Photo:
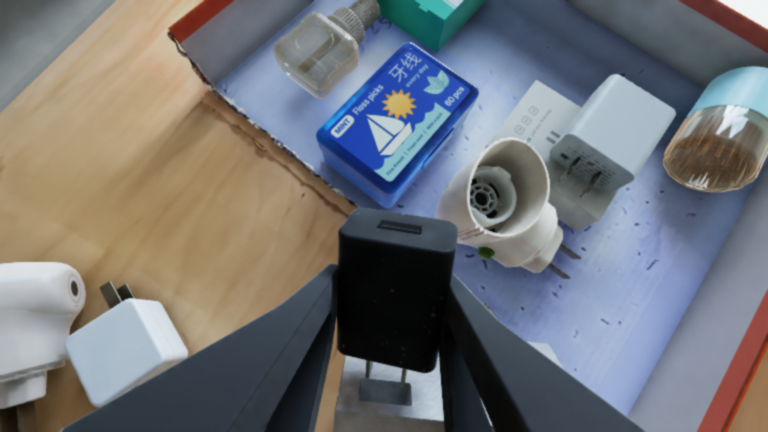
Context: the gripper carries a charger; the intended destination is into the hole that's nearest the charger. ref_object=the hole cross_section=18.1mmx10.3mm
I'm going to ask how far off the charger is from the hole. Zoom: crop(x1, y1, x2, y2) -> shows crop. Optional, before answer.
crop(280, 222, 490, 432)
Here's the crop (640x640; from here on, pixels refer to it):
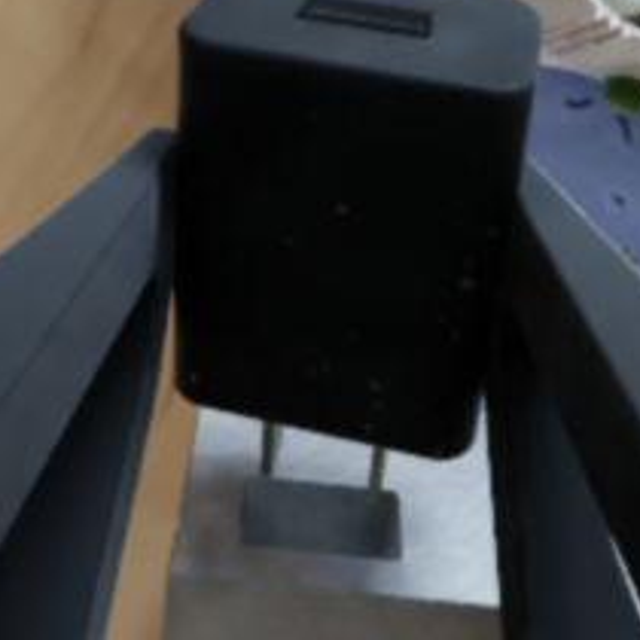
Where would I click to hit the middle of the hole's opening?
[320, 516]
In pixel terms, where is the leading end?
[323, 470]
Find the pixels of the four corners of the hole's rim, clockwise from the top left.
[245, 475], [398, 490], [402, 561], [236, 544]
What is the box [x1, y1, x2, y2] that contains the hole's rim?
[236, 475, 402, 561]
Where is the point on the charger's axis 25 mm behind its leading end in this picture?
[339, 302]
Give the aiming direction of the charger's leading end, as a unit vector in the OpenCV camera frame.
[-0.07, 0.90, 0.42]
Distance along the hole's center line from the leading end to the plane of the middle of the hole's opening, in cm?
0.22 cm
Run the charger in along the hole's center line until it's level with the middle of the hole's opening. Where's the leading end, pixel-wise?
[321, 485]
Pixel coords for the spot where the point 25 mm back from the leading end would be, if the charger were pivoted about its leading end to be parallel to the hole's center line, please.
[346, 284]
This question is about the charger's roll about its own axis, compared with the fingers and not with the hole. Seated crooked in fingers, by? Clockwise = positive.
+10°
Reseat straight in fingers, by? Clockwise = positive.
-10°
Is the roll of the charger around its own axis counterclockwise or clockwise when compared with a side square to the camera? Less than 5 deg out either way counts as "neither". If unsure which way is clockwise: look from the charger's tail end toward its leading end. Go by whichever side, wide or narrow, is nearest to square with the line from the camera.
clockwise
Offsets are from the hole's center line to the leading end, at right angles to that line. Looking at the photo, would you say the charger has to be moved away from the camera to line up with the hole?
No
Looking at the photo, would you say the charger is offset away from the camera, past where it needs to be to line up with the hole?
Yes
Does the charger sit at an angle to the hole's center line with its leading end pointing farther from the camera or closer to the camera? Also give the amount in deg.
7 deg farther
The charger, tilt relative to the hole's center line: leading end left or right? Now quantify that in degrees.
1 deg right
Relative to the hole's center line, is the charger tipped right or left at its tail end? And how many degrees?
1 deg left
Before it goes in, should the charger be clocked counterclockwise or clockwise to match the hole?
counterclockwise
